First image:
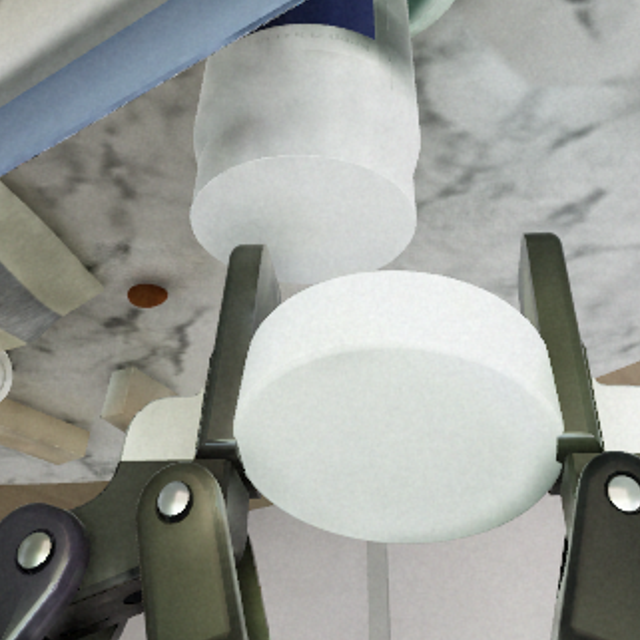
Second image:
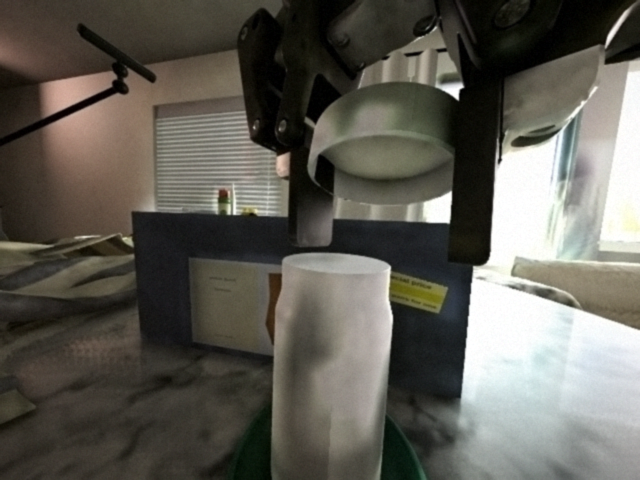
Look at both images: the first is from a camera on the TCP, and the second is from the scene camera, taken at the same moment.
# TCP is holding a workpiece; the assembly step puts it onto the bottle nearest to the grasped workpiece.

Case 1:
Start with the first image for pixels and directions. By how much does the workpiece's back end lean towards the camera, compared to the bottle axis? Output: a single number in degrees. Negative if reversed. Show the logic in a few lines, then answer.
If it were straight, the workpiece would be seen about 66° from end-on
It's seen about 53° from end-on
Its back end leans 66 - 53 = 13° closer to the camera, so its leading end points farther from the camera
So: 13
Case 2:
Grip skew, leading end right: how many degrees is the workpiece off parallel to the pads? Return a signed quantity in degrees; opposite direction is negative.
0
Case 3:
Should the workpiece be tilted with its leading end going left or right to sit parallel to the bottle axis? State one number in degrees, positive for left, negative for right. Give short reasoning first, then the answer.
Leading end at (397, 379)
10 mm back along its center line: (397, 436)
If it were straight, that would be at (400, 443)
The difference has a component of 4.1 px left
At about 6.52 px/mm, that's 4.1 / 6.52 = 0.6 mm
Its back end leans asin(0.6 / 10) = 3° that way, so its leading end points right
So: 3
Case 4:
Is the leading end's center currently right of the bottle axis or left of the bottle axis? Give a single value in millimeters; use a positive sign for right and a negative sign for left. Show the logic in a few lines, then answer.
Leading end at (397, 379), bottle at (303, 226)
Gap along the axis ≈ 30.5 mm
Pushed straight on, it lands at (388, 222)
Its miss has a component of 85.3 px right
Scale that way ≈ 5.18 px/mm
Offset = 85.3 / 5.18 = 16.5 mm
So: 16.5
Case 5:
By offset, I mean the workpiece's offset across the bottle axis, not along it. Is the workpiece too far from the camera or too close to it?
Too close to the camera, by 0.9 mm.
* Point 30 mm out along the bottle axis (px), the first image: (297, 379)
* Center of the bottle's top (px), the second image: (335, 260)
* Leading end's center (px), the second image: (377, 181)
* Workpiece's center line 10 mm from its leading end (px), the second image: (381, 154)
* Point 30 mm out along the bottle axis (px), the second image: (339, 187)
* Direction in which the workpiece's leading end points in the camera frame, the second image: [-0.17, 0.98, -0.13]
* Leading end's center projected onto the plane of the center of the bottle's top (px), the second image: (371, 267)
